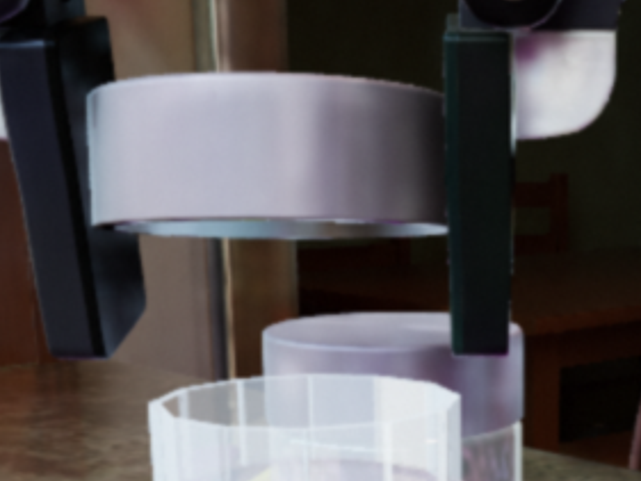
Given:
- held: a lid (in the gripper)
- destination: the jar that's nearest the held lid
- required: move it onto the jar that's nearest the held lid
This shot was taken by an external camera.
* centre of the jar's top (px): (307, 399)
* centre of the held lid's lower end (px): (282, 230)
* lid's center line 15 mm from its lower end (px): (278, 101)
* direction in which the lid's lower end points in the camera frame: [0.00, 0.99, 0.13]
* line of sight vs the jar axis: 79 degrees
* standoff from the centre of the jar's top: 20.0 mm
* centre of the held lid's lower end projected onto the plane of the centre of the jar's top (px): (289, 394)
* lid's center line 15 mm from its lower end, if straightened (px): (276, 100)
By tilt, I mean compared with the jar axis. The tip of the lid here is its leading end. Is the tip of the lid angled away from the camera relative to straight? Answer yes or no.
no
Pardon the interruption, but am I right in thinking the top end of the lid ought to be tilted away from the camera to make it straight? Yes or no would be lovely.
No
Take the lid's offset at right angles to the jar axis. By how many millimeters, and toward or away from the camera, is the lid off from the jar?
3.3 mm away from the camera.
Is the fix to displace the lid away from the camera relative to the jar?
No
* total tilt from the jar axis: 7 degrees
